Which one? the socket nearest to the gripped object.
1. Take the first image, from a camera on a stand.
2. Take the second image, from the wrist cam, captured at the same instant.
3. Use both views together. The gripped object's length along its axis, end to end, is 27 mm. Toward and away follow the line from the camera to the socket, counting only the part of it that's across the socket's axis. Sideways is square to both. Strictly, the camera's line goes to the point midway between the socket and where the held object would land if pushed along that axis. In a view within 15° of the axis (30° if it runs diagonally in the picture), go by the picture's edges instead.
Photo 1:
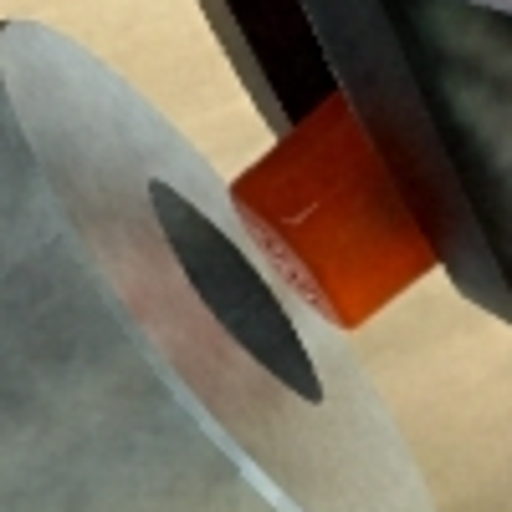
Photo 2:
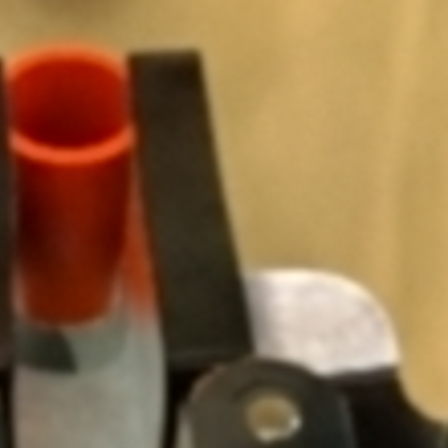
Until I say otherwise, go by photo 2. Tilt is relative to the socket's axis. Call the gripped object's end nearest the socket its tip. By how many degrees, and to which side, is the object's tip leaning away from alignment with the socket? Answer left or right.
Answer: 19 degrees, right

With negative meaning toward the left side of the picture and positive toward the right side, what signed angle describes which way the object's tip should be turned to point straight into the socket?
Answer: -19°
